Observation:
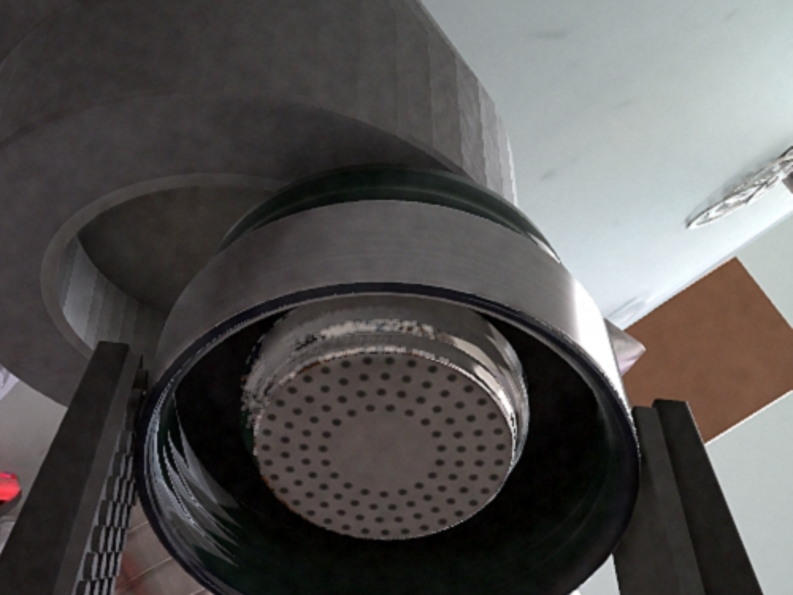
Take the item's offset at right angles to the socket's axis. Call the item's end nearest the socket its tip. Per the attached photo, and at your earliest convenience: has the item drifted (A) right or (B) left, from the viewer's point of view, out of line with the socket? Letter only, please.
A
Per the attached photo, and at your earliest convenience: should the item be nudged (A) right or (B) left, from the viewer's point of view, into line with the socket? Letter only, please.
B
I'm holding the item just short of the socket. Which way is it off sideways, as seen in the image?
Right.
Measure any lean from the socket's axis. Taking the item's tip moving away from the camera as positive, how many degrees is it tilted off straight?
16.0°
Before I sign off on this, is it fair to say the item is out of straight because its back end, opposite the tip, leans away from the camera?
No
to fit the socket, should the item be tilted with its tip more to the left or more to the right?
left
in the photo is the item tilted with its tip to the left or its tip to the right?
right
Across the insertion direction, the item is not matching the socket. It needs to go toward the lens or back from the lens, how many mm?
Back from the lens, 11 mm.
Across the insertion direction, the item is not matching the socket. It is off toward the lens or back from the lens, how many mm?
Toward the lens, 11 mm.
